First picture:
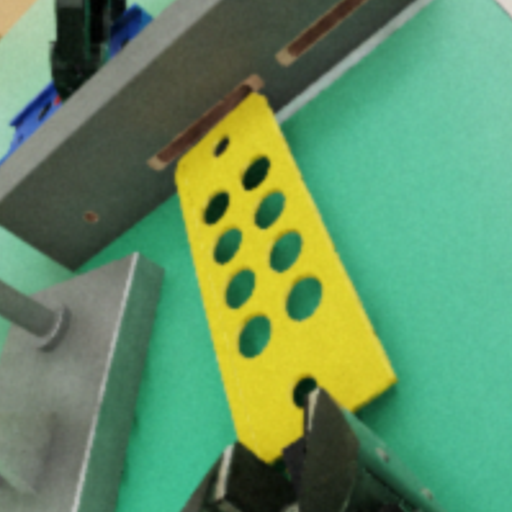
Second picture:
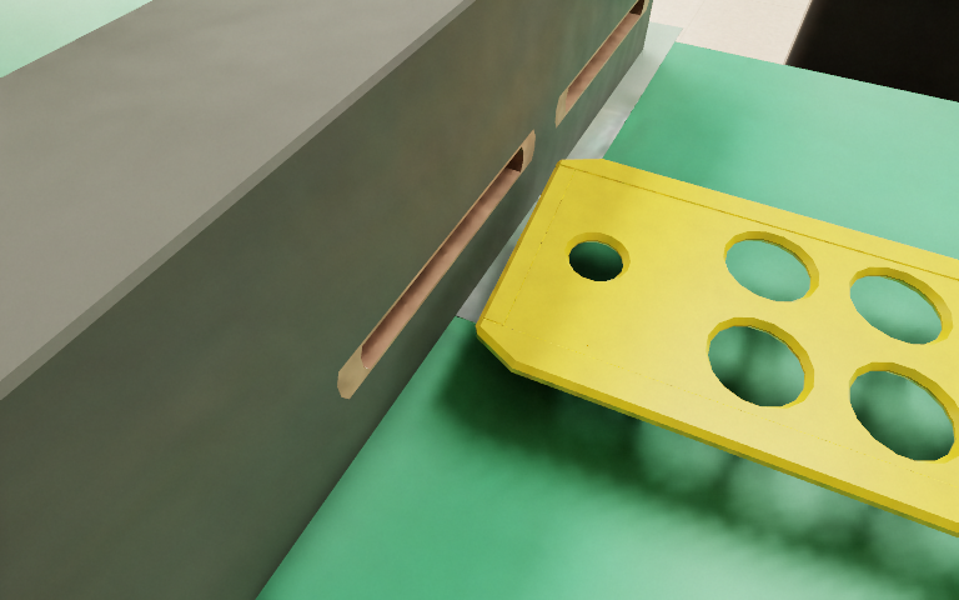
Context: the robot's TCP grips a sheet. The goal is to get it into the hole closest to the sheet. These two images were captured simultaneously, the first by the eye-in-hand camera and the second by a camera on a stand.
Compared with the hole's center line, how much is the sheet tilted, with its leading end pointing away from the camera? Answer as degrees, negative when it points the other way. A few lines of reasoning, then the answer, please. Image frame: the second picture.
If it were straight, the sheet would be seen about 73° from end-on
It's seen about 81° from end-on
Its tail end leans 81 - 73 = 8° away from the camera, so its leading end points toward the camera
=> -8
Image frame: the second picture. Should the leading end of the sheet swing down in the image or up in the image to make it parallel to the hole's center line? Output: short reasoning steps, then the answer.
Leading end at (520, 236)
50 mm back along its center line: (809, 329)
If it were straight, that would be at (816, 342)
The difference has a component of 11.6 px up in the image
At about 6.41 px/mm, that's 11.6 / 6.41 = 1.8 mm
Its tail end leans asin(1.8 / 50) = 2° that way, so its leading end points down in the image
=> up
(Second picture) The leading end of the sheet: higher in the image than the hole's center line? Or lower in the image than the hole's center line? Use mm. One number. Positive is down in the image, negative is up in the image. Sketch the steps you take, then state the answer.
Leading end at (520, 236), hole at (455, 244)
Gap along the axis ≈ 9.6 mm
Pushed straight in, it lands at (473, 220)
Its miss has a component of 29.3 px up in the image
Scale that way ≈ 5.52 px/mm
Offset = 29.3 / 5.52 = 5.3 mm
=> -5.3
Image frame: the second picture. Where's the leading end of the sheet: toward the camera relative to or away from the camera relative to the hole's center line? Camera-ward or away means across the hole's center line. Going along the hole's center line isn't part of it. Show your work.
The second picture: leading end at (520, 236), hole at (455, 244)
The first picture: leading end at (216, 128), hole at (203, 125)
Let g be the gap along the axis, d the offset away from the second picture's camera, and s the offset downward in the second picture
s ≈ -5.3 mm
In the second picture it looks 10.6 mm out along the axis: 0.92 g + 0.38 d + 0.01 s = 10.6
In the first picture it looks 5.2 mm across the axis (right is positive): 0.99 d - 0.11 s = 5.2
Solving: g = 9.7 mm, d = 4.7 mm
=> away
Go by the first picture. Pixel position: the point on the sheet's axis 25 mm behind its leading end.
(227, 163)
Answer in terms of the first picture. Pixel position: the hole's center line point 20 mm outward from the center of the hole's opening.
(205, 152)
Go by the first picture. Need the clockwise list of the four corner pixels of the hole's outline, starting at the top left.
(155, 156), (245, 82), (255, 90), (165, 164)
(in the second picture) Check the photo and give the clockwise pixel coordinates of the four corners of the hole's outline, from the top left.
(523, 143), (522, 169), (366, 374), (358, 350)
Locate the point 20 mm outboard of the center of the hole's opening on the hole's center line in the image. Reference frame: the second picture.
(558, 283)
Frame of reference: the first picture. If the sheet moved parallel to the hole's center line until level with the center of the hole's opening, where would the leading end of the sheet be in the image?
(215, 115)
